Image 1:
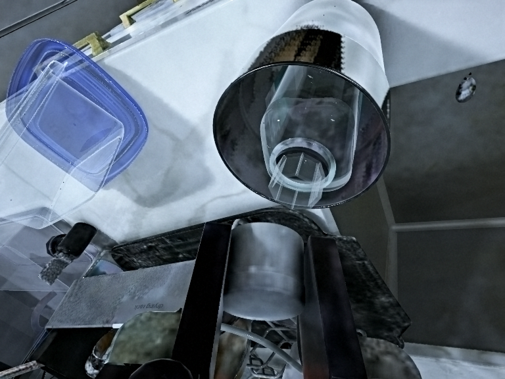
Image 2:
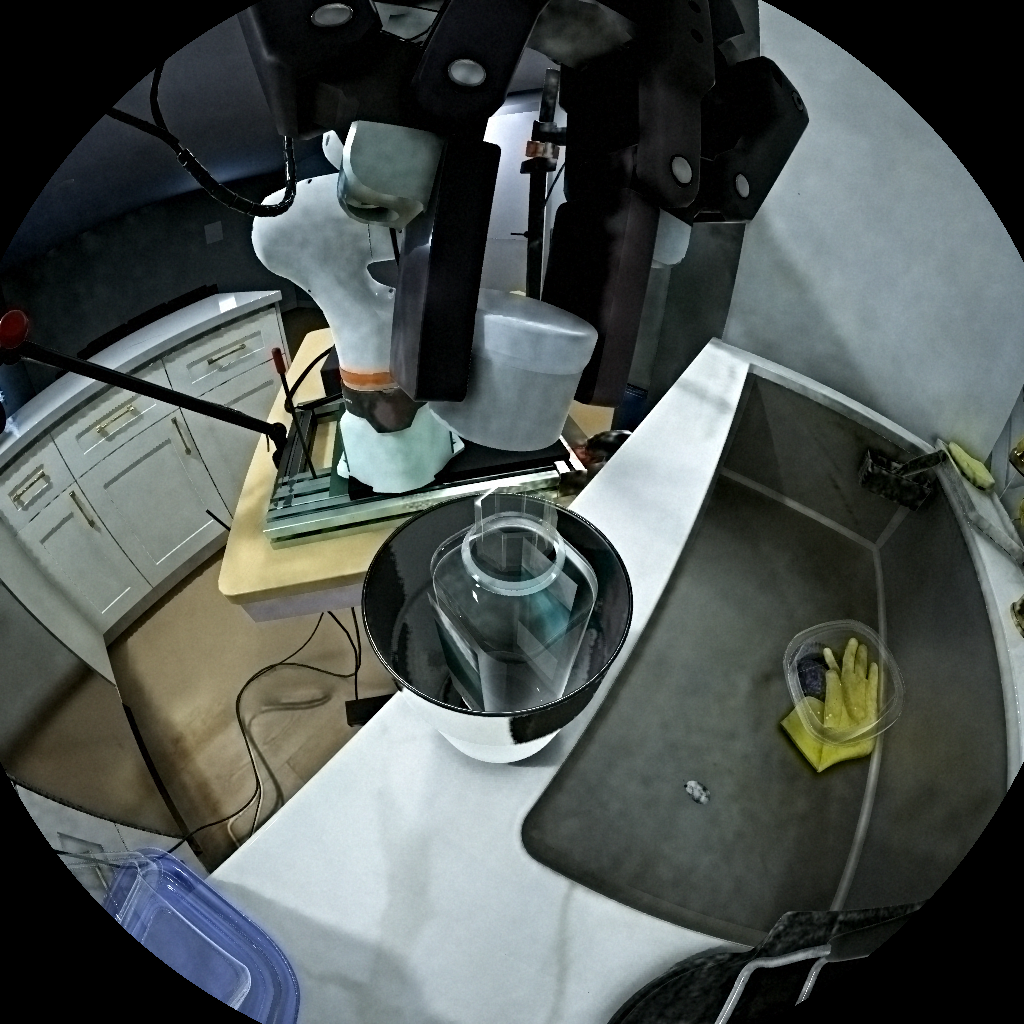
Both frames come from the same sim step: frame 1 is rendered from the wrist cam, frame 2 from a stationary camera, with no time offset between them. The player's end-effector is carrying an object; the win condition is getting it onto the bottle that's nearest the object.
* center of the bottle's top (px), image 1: (294,192)
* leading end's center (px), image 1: (264,243)
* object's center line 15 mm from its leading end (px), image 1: (261,292)
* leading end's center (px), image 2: (495,413)
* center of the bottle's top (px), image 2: (515,507)
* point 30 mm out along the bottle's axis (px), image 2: (520,373)
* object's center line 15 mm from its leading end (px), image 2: (519,330)
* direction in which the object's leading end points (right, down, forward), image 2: [-0.26, 0.73, 0.64]
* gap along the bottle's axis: 23 mm
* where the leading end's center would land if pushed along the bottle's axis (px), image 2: (496,512)
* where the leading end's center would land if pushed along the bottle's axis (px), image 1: (282,188)
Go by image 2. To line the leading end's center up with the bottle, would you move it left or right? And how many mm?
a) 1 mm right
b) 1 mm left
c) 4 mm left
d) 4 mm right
d
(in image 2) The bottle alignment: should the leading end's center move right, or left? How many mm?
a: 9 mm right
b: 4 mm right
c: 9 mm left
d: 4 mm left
b
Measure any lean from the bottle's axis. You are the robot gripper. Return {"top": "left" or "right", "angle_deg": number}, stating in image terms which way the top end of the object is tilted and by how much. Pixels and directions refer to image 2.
{"top": "right", "angle_deg": 13.6}
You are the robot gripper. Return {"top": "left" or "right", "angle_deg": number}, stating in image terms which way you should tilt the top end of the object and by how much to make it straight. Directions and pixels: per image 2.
{"top": "left", "angle_deg": 13.6}
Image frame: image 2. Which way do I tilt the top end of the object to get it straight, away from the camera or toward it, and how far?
Toward the camera, 2.2 degrees
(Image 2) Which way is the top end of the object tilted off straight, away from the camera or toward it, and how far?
Away from the camera, 2.2 degrees
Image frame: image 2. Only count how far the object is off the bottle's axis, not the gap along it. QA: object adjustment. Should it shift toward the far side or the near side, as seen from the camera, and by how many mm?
Far side, 2 mm
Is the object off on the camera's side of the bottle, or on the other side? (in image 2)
the camera's side
